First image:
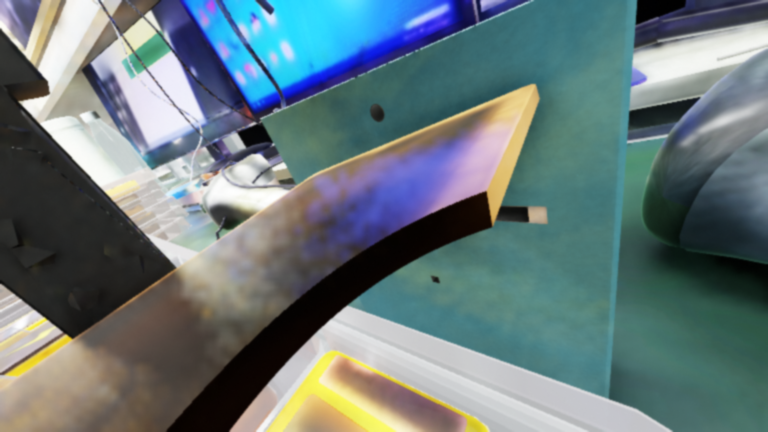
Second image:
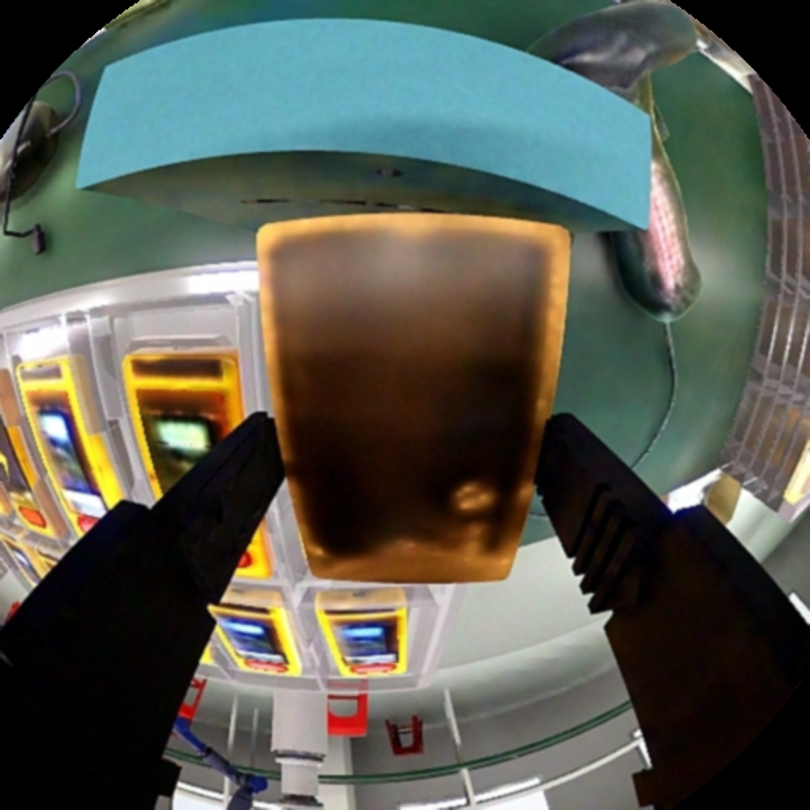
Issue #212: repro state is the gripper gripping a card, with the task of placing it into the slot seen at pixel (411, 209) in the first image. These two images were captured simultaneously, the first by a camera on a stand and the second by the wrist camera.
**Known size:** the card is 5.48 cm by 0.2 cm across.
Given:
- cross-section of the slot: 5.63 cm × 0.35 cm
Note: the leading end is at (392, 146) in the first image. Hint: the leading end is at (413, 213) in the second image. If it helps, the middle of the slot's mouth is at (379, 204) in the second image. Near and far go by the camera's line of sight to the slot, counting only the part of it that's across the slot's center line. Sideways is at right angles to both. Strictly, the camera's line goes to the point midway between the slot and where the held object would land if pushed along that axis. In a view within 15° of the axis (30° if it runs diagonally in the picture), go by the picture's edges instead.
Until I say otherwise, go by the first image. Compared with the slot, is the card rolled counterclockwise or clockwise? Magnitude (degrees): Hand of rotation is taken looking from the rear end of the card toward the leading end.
Counterclockwise, 9°
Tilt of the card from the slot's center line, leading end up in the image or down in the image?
Up
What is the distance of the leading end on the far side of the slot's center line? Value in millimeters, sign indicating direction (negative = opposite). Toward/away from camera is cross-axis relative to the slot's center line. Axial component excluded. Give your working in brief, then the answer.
The first image: leading end at (392, 146), slot at (411, 209)
The second image: leading end at (413, 213), slot at (379, 204)
Let g be the gap along the axis, d the offset away from the first image's camera, and s the offset downward in the first image
s ≈ -13.9 mm
In the first image it looks -7.0 mm out along the axis: 0.74 g + 0.66 d + 0.09 s = -7.0
In the second image it looks 5.7 mm across the axis (right is positive): -0.88 d + 0.48 s = 5.7
Solving: g = 4.8 mm, d = -14.1 mm
Final answer: -14.1
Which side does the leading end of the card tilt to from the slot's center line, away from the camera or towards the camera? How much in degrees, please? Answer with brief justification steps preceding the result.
If it were straight, the card would be seen about 42° from end-on
It's seen about 37° from end-on
Its rear end leans 42 - 37 = 5° towards the camera, so its leading end points away from the camera
Final answer: Away, 5°
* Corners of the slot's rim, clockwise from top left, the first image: (340, 202), (527, 207), (529, 222), (344, 211)
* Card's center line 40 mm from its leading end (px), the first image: (220, 288)
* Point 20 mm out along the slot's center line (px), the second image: (370, 291)
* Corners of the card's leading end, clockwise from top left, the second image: (257, 225), (569, 227), (564, 228), (262, 226)
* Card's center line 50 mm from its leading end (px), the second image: (411, 474)
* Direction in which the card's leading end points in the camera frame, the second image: [0.00, -0.92, -0.39]
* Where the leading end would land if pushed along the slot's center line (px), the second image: (416, 187)
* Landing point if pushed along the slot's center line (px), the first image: (404, 137)
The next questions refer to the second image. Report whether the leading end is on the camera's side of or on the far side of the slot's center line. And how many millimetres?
Camera's side, 18.7 mm
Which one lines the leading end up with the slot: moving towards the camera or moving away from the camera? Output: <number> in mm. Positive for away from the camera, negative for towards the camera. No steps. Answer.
+18.7
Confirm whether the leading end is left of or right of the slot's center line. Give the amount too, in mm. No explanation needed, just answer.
Right, 6.5 mm
